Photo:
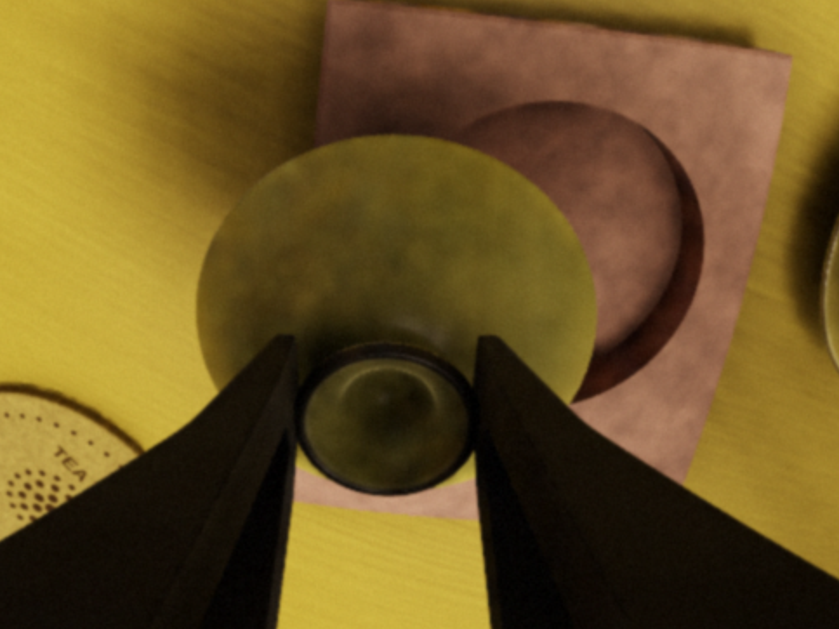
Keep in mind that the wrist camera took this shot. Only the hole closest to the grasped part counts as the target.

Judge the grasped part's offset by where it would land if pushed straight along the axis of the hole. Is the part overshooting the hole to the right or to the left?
left

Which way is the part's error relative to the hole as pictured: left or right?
Left

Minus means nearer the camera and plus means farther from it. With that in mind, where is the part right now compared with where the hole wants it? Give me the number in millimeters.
-9.2 mm

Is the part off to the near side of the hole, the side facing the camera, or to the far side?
near
